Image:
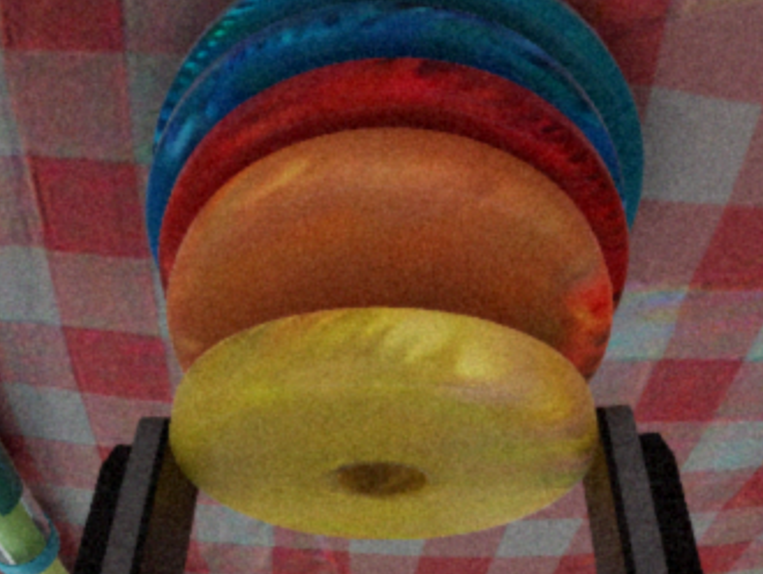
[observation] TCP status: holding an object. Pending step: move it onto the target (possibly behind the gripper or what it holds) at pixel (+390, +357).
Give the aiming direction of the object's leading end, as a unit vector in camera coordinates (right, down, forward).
[0.00, -0.70, 0.71]
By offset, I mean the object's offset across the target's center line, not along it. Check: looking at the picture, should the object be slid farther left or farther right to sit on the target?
Farther right
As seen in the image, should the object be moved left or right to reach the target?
Right
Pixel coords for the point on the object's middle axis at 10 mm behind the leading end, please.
(383, 460)
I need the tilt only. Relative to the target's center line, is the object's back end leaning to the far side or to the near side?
Far side
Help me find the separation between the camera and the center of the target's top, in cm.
15.3 cm
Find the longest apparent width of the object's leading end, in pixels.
399 px
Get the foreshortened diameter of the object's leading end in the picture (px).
183 px
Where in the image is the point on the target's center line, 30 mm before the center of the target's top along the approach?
(391, 489)
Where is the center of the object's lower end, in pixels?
(384, 412)
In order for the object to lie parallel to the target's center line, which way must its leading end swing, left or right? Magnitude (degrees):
Left, 1°
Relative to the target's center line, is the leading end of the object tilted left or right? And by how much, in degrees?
Right, 1°
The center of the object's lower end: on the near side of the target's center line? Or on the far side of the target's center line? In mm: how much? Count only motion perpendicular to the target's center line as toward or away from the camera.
Far side, 6 mm
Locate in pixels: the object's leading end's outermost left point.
(188, 406)
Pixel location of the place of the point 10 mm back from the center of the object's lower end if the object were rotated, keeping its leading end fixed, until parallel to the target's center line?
(384, 455)
